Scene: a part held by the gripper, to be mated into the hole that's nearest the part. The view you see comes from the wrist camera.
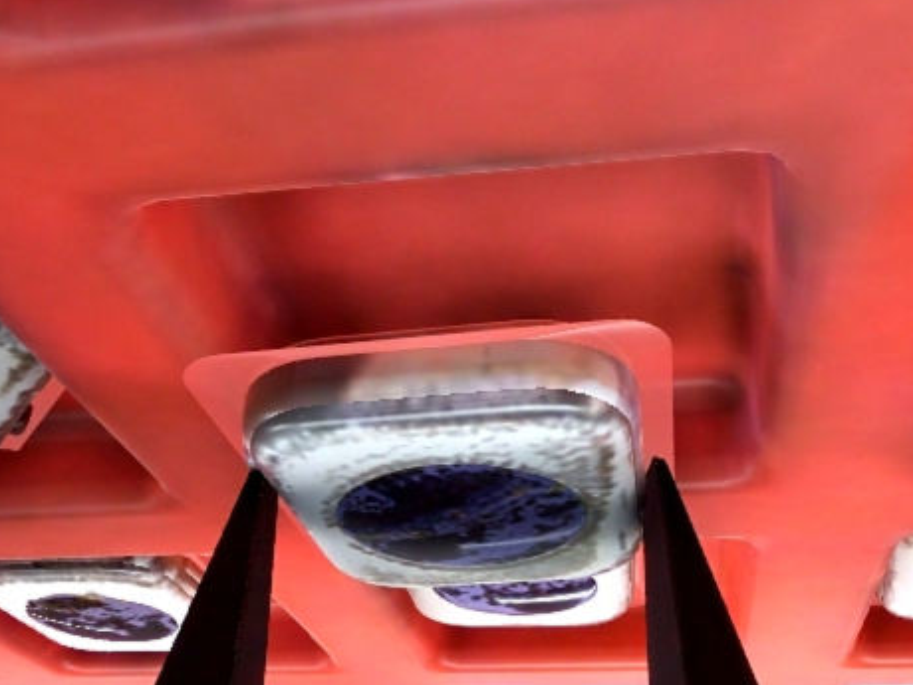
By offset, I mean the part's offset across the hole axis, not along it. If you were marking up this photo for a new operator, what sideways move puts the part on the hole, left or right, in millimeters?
Right, 3 mm
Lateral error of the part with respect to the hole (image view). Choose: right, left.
Left
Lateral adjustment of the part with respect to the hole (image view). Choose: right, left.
Right
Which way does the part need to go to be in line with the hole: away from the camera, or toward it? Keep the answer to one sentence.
It needs to go toward the camera.
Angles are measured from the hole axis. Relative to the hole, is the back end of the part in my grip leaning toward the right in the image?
Yes
